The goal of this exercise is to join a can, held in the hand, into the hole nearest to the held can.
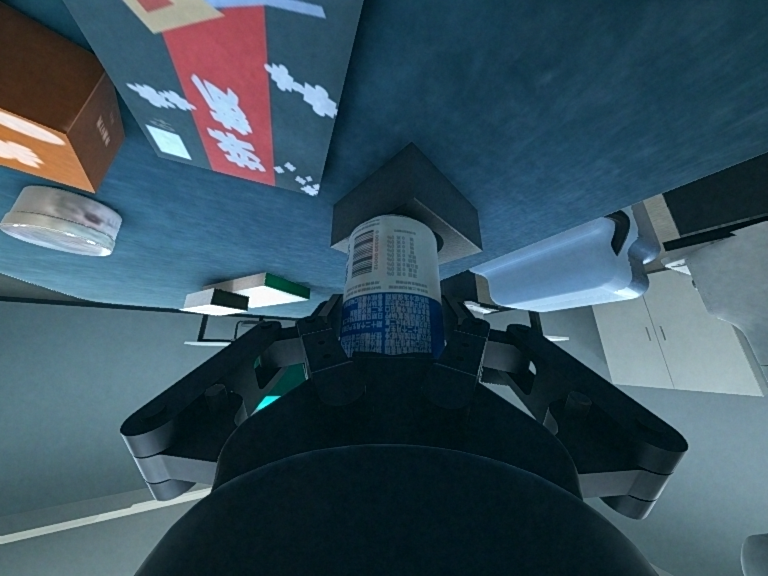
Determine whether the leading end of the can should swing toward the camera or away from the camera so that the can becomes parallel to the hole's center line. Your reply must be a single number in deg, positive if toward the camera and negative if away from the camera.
+6
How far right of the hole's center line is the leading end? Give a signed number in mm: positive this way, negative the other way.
-10
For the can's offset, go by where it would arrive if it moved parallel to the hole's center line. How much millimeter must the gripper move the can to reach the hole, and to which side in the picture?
10 mm to the right
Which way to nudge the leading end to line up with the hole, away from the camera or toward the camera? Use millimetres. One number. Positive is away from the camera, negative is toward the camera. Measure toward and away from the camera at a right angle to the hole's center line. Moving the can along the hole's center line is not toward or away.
+30
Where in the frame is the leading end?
[392, 235]
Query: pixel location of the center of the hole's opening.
[404, 247]
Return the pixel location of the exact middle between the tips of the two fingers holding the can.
[391, 307]
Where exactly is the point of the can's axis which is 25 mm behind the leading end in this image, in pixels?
[392, 265]
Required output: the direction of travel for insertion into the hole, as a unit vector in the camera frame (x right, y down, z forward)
[0.00, -0.96, 0.29]
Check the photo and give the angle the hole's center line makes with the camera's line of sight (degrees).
63
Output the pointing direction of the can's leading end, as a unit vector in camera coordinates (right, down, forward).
[0.02, -0.93, 0.38]
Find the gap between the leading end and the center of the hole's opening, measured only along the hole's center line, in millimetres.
5
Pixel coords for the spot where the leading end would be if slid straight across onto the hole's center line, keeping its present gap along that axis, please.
[404, 252]
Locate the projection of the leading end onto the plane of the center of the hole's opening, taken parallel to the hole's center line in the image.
[392, 229]
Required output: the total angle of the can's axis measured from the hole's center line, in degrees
6
